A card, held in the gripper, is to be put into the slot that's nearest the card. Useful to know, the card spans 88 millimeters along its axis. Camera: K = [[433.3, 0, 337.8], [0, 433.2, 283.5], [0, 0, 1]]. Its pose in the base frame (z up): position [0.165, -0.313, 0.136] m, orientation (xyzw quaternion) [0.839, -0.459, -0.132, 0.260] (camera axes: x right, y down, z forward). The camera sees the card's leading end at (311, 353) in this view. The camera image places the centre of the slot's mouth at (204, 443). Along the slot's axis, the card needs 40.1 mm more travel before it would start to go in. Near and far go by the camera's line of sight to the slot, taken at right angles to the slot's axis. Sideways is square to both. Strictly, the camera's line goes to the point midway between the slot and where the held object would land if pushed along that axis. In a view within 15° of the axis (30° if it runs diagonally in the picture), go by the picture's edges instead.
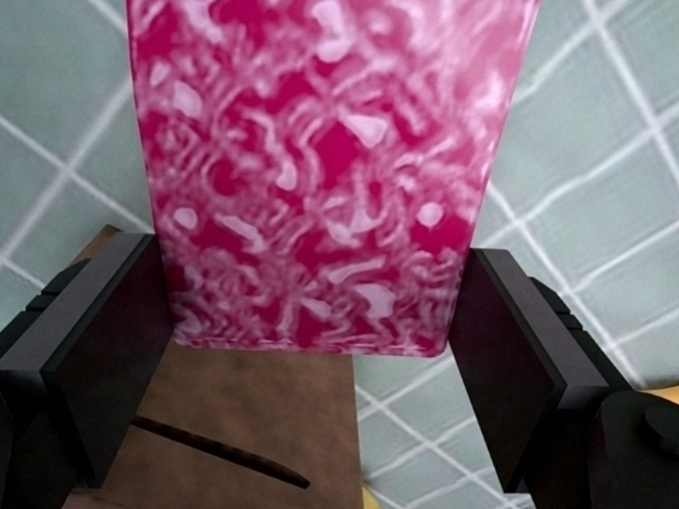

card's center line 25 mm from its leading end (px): (319, 249)
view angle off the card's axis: 48.9°
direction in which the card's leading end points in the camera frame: [-0.10, 0.84, 0.53]
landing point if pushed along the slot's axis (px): (230, 451)
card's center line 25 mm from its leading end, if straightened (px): (380, 269)
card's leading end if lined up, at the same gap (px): (282, 340)
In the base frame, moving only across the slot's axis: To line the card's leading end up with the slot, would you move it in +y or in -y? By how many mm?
7.0 mm +y
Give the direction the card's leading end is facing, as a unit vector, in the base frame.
[-0.89, -0.46, 0.03]
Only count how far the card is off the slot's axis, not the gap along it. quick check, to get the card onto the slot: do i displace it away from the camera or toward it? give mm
toward the camera, 2.8 mm
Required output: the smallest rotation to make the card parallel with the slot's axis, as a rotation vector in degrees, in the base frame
[0, -2, -27]
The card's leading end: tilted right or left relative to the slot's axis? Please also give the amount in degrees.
26.0° right
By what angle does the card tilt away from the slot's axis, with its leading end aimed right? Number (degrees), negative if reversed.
26.0
